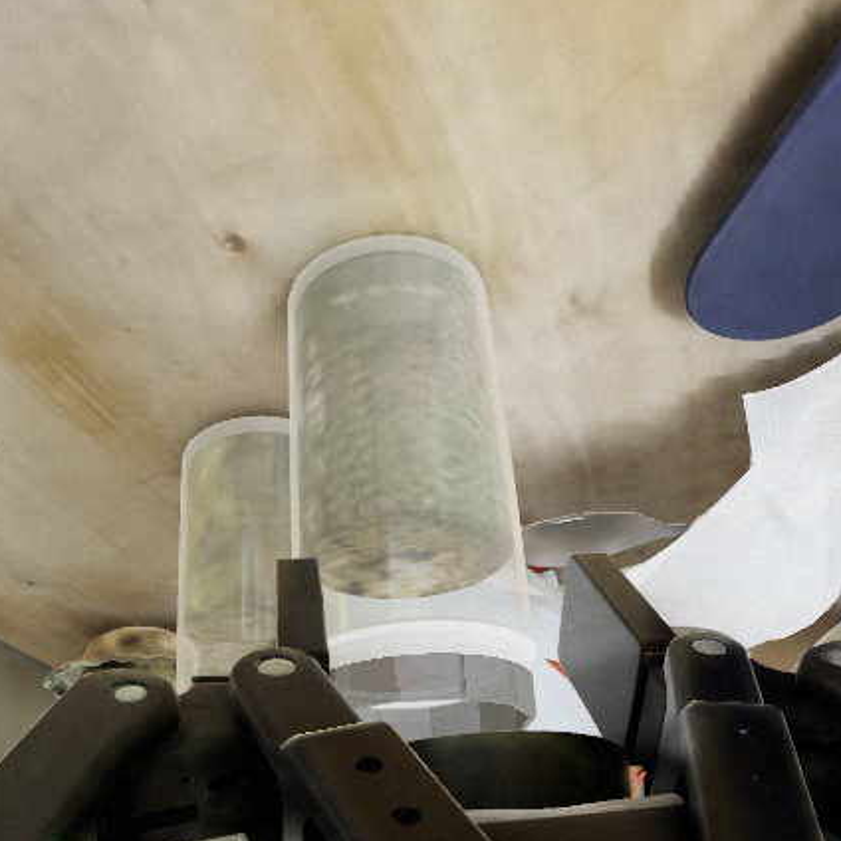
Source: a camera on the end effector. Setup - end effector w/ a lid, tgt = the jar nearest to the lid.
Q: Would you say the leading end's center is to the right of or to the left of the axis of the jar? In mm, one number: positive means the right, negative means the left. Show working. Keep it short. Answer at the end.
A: Leading end at (466, 778), jar at (418, 731)
Gap along the axis ≈ 15.4 mm
Pushed straight on, it lands at (458, 685)
Its miss has a component of 43.5 px to the right
Scale that way ≈ 5.74 px/mm
Offset = 43.5 / 5.74 = 7.6 mm
Final answer: 7.6

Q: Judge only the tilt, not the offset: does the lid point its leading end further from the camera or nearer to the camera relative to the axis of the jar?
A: further

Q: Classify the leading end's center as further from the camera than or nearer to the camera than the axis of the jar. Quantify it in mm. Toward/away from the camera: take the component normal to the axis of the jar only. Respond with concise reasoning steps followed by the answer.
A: Leading end at (466, 778), jar at (418, 731)
Gap along the axis ≈ 15.4 mm
Pushed straight on, it lands at (458, 685)
Its miss has a component of 41.8 px nearer to the camera
Scale that way ≈ 1.47 px/mm
Offset = 41.8 / 1.47 = 28.4 mm
Final answer: nearer, 28.4 mm

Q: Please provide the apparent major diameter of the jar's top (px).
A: 232 px

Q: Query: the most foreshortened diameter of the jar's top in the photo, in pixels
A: 56 px

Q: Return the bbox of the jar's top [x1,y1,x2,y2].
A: [302, 698, 533, 757]

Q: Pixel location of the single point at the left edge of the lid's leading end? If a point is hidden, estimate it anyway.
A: (305, 791)

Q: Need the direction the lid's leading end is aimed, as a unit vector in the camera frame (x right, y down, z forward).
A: [-0.01, -0.85, 0.53]

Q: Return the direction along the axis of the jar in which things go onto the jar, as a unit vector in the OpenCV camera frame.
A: [-0.02, -0.88, 0.48]

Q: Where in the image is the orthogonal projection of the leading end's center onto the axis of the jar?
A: (423, 811)

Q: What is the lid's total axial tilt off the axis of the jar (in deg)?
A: 3 degrees
